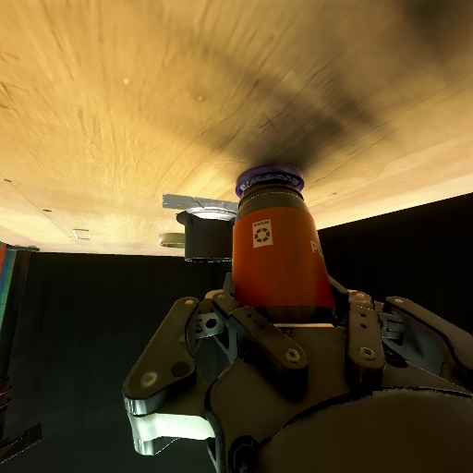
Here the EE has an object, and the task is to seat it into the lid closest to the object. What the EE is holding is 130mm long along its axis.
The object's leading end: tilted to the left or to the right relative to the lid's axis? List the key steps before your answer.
Leading end at (269, 200)
50 mm back along its center line: (274, 245)
If it were straight, that would be at (272, 250)
The difference has a component of 1.9 px to the right
At about 1.13 px/mm, that's 1.9 / 1.13 = 1.7 mm
Its tail end leans asin(1.7 / 50) = 2° that way, so its leading end points to the left
So: left
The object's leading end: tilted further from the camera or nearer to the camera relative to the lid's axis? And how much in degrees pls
17 degrees further
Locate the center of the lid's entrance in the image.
(268, 190)
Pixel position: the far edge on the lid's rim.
(269, 201)
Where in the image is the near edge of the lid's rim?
(267, 174)
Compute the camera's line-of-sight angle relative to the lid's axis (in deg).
65
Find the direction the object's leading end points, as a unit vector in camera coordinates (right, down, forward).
[0.00, -0.88, 0.48]
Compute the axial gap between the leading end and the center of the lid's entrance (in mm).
10.0
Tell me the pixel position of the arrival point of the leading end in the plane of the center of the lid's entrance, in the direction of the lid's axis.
(268, 190)
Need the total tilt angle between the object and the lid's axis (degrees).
17
